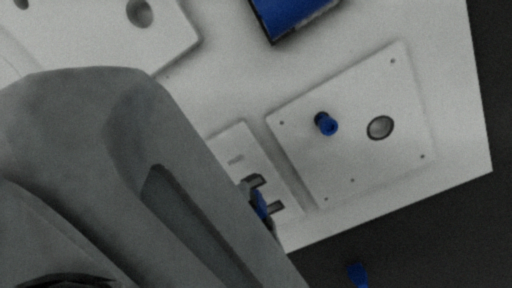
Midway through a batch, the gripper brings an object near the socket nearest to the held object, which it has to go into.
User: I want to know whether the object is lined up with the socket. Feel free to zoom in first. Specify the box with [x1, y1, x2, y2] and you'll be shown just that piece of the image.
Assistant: [200, 140, 300, 240]
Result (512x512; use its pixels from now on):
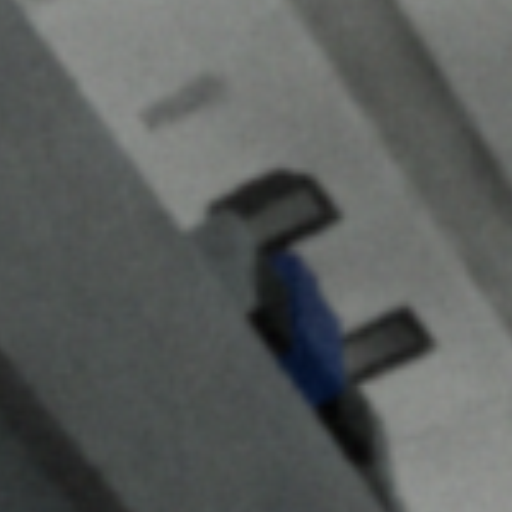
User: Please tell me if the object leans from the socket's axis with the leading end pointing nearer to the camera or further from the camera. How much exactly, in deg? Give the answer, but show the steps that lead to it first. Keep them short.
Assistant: If it were straight, the object would be seen about 39° from end-on
It's seen about 32° from end-on
Its back end leans 39 - 32 = 7° nearer to the camera, so its leading end points further from the camera
So: further, 7 degrees
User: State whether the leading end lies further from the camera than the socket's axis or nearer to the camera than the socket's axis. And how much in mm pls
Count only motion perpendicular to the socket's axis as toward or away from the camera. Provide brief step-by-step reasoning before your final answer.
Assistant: Leading end at (260, 288), socket at (266, 217)
Gap along the axis ≈ 25.1 mm
Pushed straight in, it lands at (263, 197)
Its miss has a component of 19.8 px nearer to the camera
Scale that way ≈ 4.63 px/mm
Offset = 19.8 / 4.63 = 4.3 mm
So: nearer, 4.3 mm
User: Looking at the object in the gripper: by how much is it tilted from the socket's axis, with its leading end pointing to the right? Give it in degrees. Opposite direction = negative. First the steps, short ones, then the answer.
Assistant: Leading end at (260, 288)
10 mm back along its center line: (258, 324)
If it were straight, that would be at (259, 331)
The difference has a component of 0.7 px to the left
At about 6.7 px/mm, that's 0.7 / 6.7 = 0.1 mm
Its back end leans asin(0.1 / 10) = 1° that way, so its leading end points to the right
So: 1
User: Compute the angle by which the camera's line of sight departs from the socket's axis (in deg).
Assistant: 35 degrees
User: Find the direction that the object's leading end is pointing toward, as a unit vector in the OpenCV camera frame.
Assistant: [0.01, -0.30, 0.95]
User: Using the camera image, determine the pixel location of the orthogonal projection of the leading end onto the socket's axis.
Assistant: (263, 309)
